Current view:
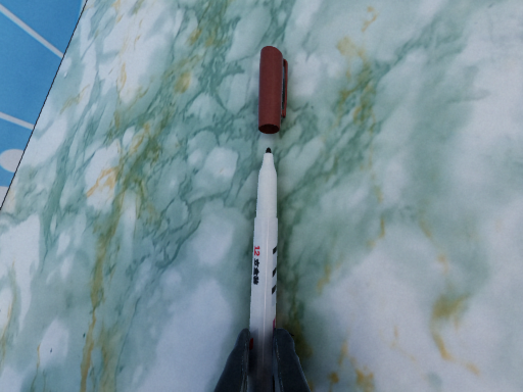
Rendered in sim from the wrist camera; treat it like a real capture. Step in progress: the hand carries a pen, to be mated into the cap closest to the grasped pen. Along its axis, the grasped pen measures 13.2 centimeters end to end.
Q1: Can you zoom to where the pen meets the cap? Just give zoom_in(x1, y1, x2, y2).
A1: zoom_in(220, 100, 340, 220)
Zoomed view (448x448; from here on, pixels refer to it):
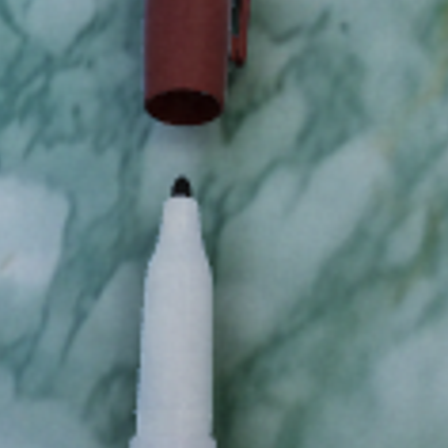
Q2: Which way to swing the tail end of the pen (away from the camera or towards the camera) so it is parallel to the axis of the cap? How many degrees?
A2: 0.0°
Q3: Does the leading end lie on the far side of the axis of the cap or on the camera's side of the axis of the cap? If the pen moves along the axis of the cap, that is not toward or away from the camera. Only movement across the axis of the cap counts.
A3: Camera's side
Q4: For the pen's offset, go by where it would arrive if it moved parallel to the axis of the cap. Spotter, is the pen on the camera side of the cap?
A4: Yes
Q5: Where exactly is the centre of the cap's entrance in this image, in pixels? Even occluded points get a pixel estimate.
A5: (184, 108)
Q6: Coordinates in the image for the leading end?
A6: (182, 176)
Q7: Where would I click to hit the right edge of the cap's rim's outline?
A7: (220, 109)
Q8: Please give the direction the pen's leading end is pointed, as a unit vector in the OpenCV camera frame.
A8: [0.04, -0.98, 0.18]
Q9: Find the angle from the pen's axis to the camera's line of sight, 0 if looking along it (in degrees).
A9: 67.3°
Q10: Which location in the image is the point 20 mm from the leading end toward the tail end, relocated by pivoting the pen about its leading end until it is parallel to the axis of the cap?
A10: (176, 333)
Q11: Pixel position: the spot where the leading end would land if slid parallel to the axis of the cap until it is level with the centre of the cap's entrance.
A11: (185, 100)
